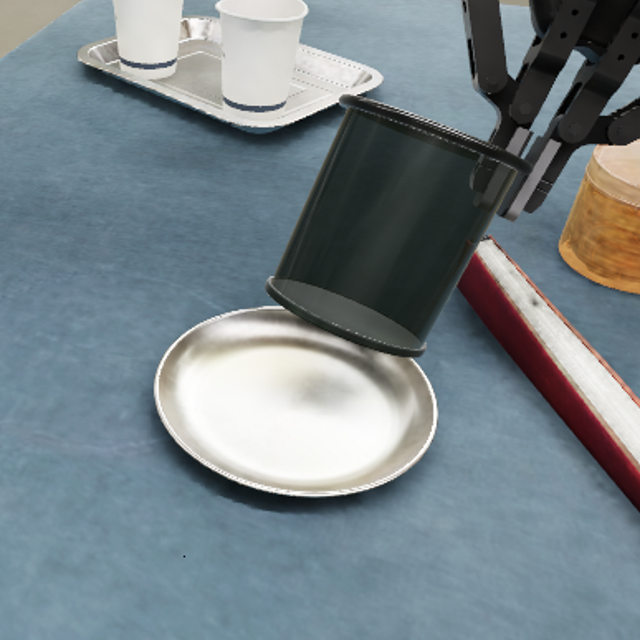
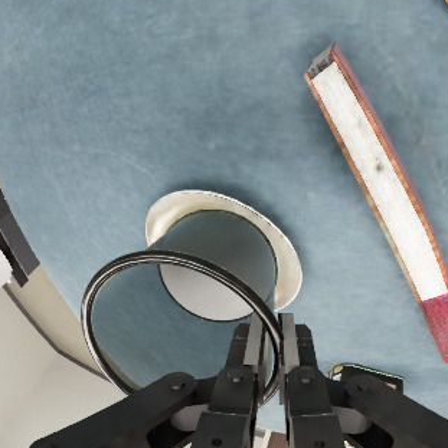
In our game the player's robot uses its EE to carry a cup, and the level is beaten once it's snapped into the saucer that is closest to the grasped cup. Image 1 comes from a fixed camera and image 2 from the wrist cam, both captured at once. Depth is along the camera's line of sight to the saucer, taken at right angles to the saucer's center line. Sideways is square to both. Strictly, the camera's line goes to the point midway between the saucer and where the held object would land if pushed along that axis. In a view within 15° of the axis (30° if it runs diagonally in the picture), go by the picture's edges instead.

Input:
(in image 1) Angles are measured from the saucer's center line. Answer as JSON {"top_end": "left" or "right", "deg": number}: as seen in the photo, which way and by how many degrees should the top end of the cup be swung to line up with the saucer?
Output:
{"top_end": "left", "deg": 14}
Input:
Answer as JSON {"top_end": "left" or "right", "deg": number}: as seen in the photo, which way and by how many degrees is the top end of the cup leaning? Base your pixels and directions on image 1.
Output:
{"top_end": "right", "deg": 14}
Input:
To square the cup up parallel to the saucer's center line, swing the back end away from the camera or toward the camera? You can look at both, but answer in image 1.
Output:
toward
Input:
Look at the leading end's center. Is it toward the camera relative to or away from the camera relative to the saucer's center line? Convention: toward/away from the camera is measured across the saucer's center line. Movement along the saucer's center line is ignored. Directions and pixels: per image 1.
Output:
away
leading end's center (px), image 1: (342, 319)
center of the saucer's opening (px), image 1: (293, 388)
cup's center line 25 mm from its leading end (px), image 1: (364, 273)
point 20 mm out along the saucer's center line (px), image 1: (298, 357)
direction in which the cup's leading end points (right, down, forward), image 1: [-0.35, 0.88, 0.33]
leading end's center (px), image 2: (216, 268)
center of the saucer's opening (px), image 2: (217, 263)
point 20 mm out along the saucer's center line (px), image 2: (207, 280)
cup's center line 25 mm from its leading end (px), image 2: (207, 283)
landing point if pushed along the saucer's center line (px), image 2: (230, 241)
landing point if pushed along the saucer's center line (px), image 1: (333, 363)
